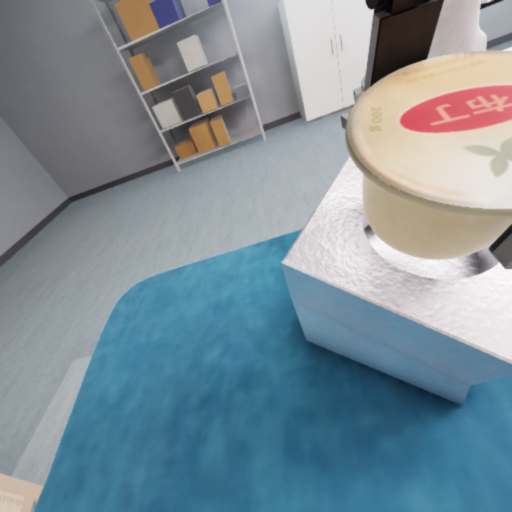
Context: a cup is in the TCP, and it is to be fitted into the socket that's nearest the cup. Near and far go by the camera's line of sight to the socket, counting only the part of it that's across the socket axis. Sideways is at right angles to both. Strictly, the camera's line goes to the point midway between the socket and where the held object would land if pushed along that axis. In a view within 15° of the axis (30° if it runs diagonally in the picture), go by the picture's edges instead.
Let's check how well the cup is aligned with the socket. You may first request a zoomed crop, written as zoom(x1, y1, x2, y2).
zoom(232, 60, 512, 340)
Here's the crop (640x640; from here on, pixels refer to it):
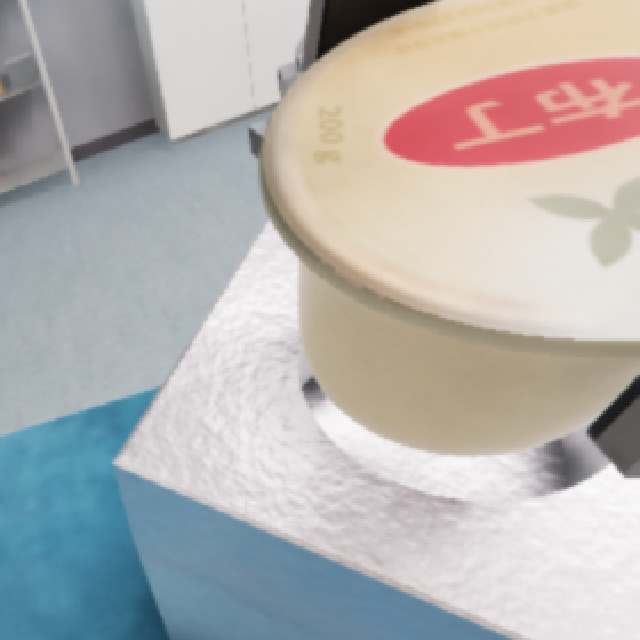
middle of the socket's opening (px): (455, 368)
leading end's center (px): (443, 348)
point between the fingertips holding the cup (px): (471, 252)
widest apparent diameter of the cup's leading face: 296 px
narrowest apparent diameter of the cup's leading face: 202 px
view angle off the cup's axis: 41°
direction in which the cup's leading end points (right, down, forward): [0.24, 0.49, 0.84]
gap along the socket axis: 5 mm
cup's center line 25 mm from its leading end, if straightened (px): (489, 256)
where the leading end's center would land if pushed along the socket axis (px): (436, 362)
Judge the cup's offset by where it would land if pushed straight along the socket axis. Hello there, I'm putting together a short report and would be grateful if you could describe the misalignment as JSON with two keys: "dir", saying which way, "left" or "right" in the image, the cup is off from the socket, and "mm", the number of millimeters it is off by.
{"dir": "left", "mm": 4}
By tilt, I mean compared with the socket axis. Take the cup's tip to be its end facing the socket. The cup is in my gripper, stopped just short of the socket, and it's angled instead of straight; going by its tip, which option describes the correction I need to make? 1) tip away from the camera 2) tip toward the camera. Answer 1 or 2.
2
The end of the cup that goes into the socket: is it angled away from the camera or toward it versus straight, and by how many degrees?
Away from the camera, 2°
